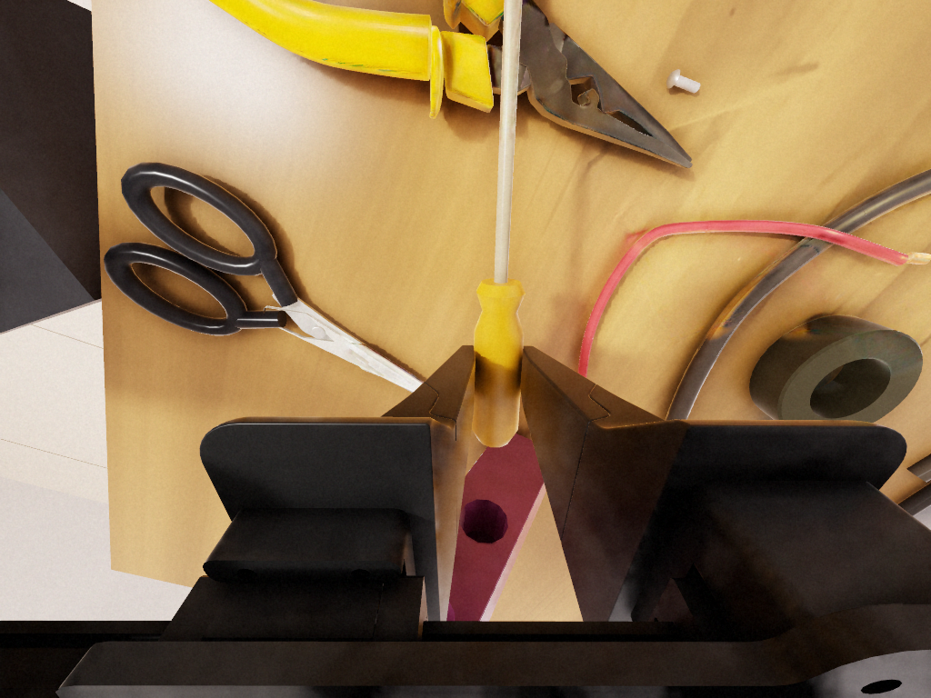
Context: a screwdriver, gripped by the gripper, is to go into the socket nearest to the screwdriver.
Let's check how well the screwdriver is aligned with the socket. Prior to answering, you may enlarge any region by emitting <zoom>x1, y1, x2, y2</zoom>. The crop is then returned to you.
<zoom>290, 230, 700, 640</zoom>
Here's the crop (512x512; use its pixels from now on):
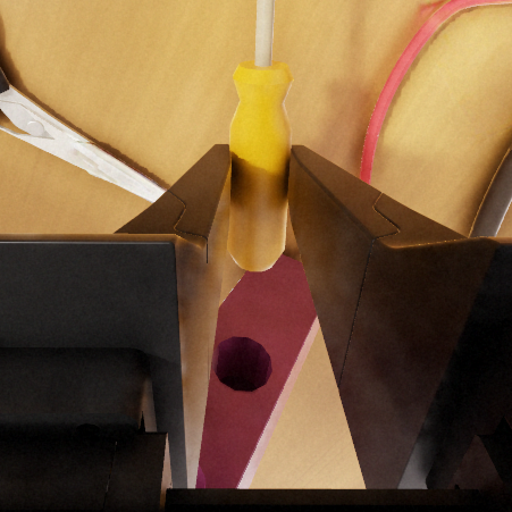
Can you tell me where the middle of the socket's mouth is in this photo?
(241, 362)
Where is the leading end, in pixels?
(254, 261)
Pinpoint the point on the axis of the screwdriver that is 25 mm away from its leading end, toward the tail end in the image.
(257, 186)
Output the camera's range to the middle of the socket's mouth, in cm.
14.7 cm
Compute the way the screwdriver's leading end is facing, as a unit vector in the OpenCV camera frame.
[0.00, 0.92, 0.39]
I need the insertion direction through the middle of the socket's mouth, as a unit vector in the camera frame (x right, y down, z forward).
[-0.09, 0.89, 0.45]
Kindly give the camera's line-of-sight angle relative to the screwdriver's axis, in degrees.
52
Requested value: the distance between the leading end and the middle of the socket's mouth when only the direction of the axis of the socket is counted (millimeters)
34
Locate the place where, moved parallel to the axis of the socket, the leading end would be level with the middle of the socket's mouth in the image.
(241, 340)
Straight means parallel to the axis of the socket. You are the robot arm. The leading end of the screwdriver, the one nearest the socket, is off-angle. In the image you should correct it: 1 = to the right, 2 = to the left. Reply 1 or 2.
2
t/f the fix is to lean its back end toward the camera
true
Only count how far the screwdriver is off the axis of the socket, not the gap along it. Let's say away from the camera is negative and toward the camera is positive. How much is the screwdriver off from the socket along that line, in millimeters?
-8 mm
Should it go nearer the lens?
Yes
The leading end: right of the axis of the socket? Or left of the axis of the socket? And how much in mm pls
1 mm left
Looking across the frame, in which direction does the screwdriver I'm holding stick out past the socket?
To the left.
